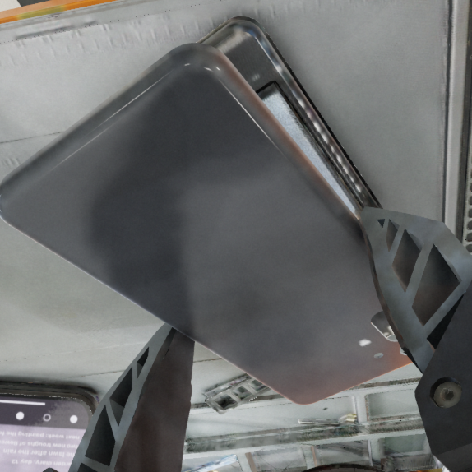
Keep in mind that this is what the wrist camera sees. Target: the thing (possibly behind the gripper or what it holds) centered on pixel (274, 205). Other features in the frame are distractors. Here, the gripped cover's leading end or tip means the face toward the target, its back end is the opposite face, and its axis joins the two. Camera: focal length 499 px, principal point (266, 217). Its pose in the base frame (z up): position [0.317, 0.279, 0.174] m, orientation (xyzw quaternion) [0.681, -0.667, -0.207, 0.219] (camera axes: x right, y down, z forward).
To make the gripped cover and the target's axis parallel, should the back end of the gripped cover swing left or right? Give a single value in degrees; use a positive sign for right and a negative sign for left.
-5
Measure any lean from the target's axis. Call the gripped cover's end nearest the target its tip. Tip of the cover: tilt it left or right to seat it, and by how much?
Right by 5°
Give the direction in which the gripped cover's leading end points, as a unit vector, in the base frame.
[0.14, 0.10, -0.98]
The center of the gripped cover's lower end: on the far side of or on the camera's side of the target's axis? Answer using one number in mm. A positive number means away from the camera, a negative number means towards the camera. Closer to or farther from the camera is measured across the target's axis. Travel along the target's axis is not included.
7.4
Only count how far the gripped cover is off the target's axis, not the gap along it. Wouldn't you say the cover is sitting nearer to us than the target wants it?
No
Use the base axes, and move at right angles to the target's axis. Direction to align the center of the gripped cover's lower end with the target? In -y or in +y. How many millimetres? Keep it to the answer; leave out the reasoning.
2.3 mm -y
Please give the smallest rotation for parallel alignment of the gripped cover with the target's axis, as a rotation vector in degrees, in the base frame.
[-6, 8, 0]
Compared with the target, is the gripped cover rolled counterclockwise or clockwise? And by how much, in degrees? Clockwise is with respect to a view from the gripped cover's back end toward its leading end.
1° counterclockwise
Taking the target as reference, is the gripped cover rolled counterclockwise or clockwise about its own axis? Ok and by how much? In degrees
1° counterclockwise
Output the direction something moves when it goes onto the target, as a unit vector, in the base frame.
[0.00, 0.00, -1.00]
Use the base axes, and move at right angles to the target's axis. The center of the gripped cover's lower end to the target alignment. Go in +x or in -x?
+x
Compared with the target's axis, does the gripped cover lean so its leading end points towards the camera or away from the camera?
Towards
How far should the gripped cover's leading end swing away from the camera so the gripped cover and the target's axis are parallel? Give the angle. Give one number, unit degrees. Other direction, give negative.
9
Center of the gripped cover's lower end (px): (268, 278)
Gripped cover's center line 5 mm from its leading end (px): (270, 289)
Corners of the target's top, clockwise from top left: (154, 168), (276, 87), (382, 239), (271, 294)
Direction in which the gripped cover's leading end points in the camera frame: [-0.11, -0.69, 0.72]
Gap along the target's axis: 34.3 mm
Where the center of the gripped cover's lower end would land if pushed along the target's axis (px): (267, 221)
